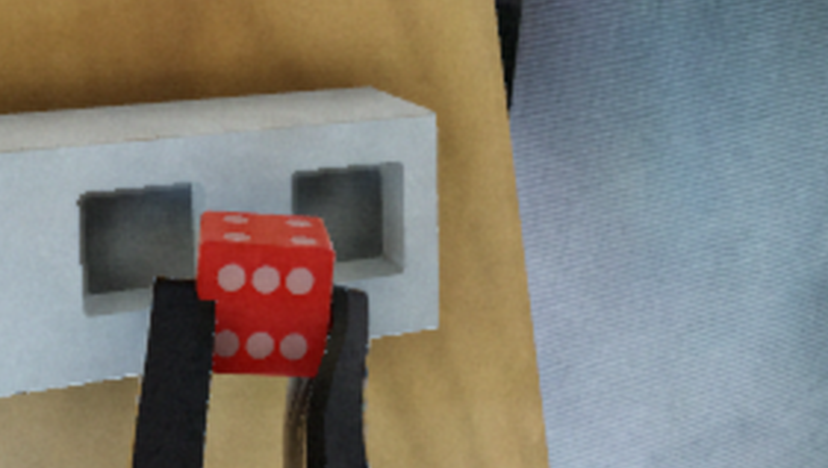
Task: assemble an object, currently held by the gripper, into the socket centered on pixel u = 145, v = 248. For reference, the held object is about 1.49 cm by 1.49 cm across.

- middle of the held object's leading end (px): (257, 271)
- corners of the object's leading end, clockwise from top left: (201, 208), (323, 216), (312, 332), (191, 326)
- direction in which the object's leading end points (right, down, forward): [-0.13, -0.12, 0.98]
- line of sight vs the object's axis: 17.7 degrees
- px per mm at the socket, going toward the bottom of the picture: 7.3
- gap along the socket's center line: 16.3 mm
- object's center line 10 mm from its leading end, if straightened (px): (280, 296)
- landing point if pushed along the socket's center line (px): (226, 236)

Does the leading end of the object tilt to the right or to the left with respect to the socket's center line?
right

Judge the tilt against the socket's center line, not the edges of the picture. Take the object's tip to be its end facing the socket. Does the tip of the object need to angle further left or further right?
Further left

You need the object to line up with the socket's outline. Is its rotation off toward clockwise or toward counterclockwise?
It's off toward clockwise.
